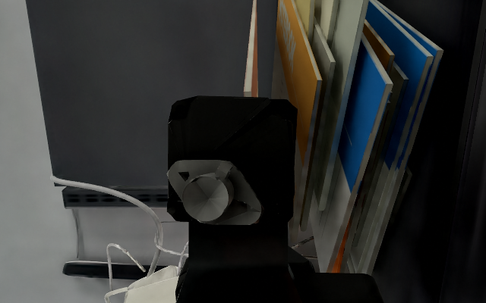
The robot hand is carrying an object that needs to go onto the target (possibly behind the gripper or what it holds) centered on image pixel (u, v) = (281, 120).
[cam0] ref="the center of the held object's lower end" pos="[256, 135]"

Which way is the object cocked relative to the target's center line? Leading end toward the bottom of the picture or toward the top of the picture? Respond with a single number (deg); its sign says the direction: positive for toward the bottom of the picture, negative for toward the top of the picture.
0
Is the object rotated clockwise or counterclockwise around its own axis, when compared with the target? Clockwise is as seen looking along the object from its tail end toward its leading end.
Counterclockwise
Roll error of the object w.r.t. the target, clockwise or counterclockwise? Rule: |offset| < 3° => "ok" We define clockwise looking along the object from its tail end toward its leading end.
Counterclockwise
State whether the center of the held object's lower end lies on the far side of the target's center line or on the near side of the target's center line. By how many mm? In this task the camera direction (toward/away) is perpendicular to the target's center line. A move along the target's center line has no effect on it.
Unclear from this view: probably between 28.0 mm to the near side and 3.0 mm to the far side. A closer look or another angle would help.
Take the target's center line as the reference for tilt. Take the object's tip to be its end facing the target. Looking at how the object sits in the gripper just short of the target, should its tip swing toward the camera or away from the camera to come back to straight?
Its tip should swing 4° away from the camera.
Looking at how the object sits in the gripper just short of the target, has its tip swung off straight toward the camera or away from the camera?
Its tip has swung 4° toward the camera.
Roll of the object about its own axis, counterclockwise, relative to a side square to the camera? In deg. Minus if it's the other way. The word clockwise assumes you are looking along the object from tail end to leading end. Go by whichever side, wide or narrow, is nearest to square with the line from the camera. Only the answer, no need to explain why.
-28
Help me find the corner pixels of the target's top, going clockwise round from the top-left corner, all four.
[275, 29], [301, 162], [290, 242], [271, 98]
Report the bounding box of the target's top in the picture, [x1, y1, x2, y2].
[271, 29, 301, 242]
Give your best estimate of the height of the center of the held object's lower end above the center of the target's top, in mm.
22.8 mm
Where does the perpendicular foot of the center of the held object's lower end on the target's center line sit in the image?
[255, 120]
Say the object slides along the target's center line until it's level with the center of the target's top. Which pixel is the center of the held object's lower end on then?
[284, 135]
